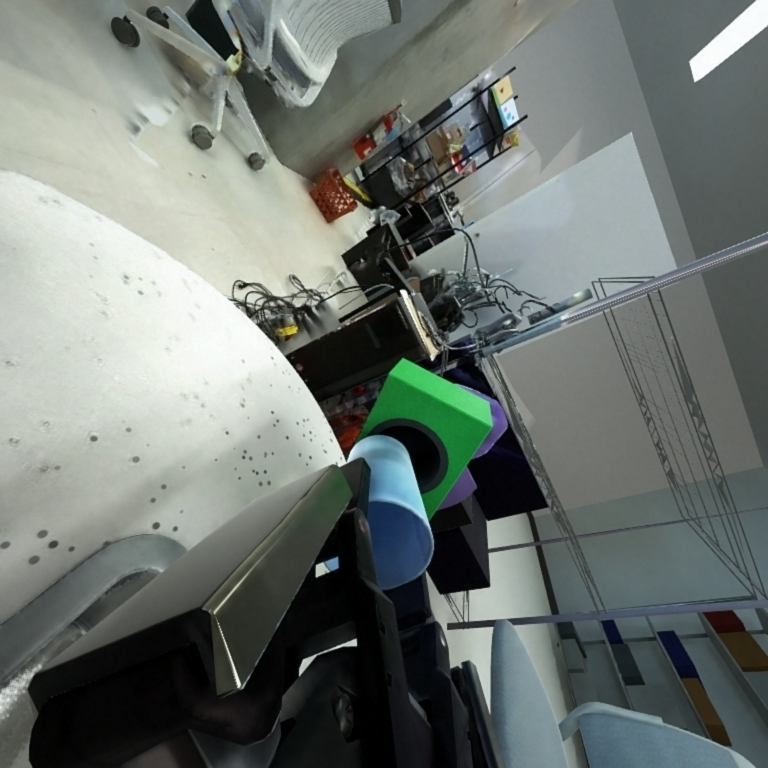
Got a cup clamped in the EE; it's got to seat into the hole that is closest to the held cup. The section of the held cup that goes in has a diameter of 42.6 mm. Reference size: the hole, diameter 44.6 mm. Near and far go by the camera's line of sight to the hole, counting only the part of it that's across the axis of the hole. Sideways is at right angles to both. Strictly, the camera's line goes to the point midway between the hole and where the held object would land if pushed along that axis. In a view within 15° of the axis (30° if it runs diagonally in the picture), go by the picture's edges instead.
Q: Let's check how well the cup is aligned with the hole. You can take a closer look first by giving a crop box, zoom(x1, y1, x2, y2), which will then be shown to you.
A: zoom(260, 380, 460, 580)
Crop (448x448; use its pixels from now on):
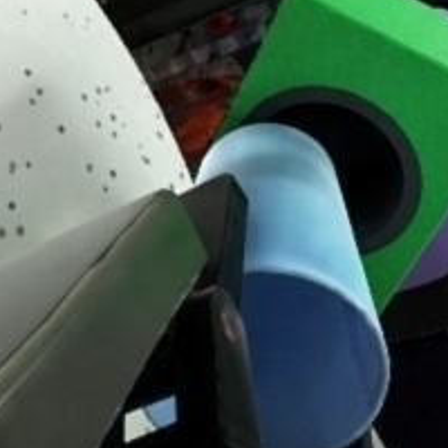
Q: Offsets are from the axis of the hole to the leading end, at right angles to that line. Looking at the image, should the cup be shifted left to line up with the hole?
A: No
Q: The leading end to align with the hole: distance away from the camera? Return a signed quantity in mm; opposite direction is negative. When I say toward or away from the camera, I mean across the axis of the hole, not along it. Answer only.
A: -6.8
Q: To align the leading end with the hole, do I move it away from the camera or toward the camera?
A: toward
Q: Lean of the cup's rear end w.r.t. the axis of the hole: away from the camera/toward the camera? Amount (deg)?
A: toward, 5.5°
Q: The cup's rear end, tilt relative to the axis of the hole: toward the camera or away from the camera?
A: toward
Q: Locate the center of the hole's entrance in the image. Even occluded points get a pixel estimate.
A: [323, 175]
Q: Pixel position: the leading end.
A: [267, 183]
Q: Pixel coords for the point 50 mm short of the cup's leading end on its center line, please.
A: [262, 313]
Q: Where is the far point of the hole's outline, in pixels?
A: [295, 234]
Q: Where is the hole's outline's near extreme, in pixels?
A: [353, 110]
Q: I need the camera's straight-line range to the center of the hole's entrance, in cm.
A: 19.9 cm
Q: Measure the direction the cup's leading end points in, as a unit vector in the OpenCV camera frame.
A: [0.01, -0.30, 0.95]
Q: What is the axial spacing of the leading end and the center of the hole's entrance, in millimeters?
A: 5.4 mm
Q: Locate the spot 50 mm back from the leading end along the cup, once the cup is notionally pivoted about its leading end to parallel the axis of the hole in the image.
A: [202, 308]
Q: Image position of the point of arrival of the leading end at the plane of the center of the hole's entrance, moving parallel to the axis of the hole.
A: [272, 173]
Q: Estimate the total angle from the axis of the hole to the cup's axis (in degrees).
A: 14.7°
